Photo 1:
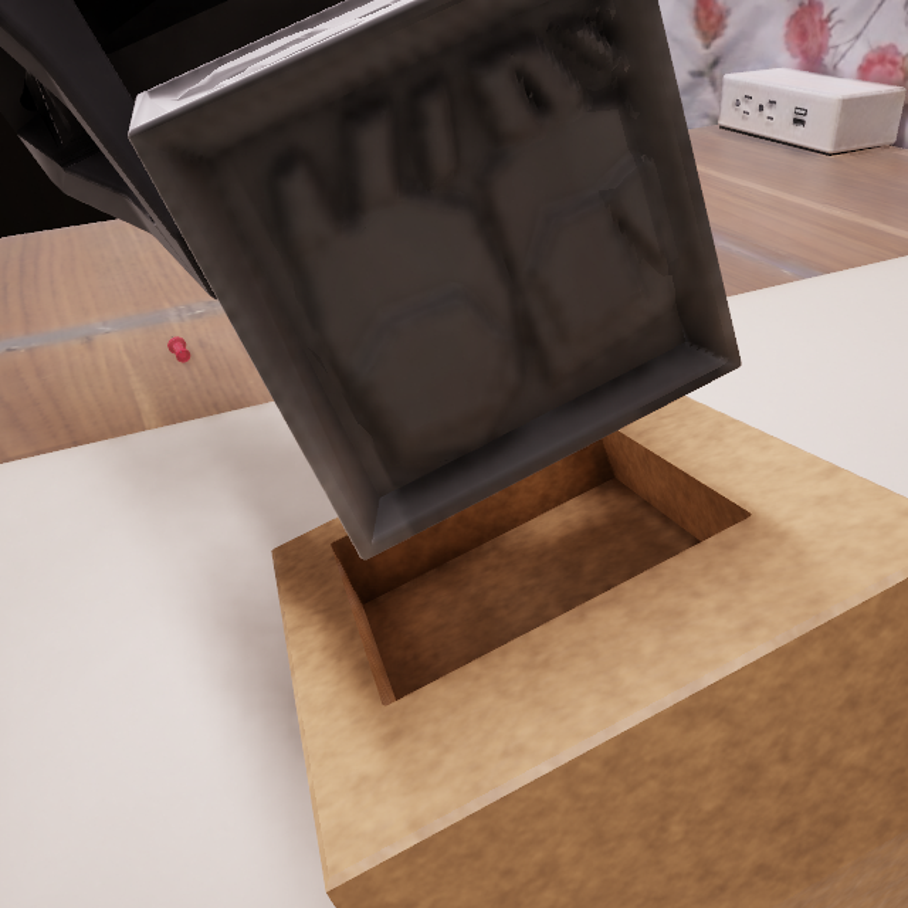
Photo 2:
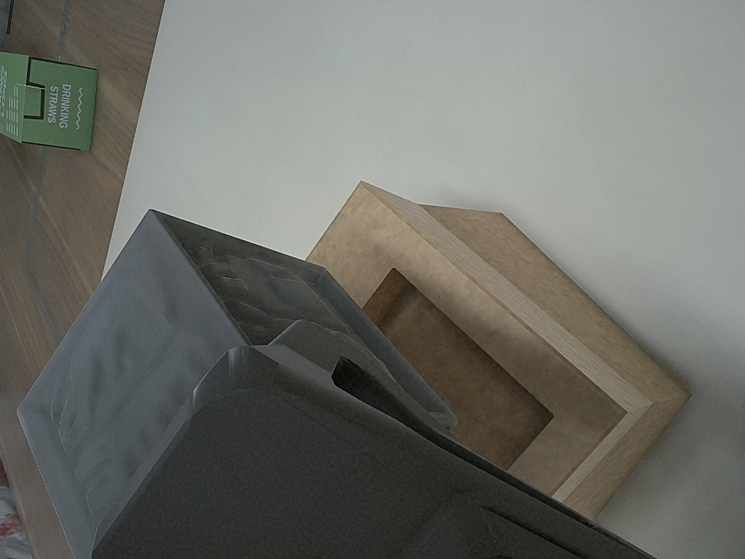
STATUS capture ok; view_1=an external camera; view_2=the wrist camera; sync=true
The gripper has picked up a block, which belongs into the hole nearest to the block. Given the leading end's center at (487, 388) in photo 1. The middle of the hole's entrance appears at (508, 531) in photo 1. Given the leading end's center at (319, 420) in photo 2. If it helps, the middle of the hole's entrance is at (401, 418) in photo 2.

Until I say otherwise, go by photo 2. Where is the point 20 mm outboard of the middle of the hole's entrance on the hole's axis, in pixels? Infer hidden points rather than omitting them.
(363, 425)
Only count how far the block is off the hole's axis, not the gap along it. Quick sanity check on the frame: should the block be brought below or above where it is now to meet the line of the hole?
Below
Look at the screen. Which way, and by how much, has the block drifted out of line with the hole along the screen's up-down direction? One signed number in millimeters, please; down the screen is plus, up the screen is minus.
-2.5 mm
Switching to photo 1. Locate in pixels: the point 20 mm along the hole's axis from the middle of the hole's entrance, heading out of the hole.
(463, 428)
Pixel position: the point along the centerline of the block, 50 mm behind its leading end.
(349, 47)
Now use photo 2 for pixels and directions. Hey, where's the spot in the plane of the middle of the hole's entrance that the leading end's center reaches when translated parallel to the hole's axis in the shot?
(374, 413)
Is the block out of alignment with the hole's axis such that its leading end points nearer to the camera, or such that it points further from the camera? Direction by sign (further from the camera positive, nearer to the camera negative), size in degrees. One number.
-4
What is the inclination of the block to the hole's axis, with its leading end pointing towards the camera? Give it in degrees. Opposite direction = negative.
+4
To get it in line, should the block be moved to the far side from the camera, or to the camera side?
To the camera side, 8.0 mm.
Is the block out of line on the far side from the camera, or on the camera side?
On the far side from the camera, 8.0 mm.
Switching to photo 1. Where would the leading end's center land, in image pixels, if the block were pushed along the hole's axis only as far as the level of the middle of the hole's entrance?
(547, 534)
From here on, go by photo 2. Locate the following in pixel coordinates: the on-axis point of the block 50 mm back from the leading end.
(145, 410)
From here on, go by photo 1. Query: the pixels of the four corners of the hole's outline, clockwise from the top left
(330, 543), (591, 414), (753, 514), (383, 707)
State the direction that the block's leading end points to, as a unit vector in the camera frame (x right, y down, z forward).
[0.35, 0.79, 0.50]
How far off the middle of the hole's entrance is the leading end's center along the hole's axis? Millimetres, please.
26.6 mm
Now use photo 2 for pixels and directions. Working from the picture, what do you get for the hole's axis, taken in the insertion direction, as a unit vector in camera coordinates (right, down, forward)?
[0.50, 0.09, 0.86]
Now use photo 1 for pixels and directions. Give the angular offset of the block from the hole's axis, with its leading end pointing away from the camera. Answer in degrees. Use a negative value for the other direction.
+8
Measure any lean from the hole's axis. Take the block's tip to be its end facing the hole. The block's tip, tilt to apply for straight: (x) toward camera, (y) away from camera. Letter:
x
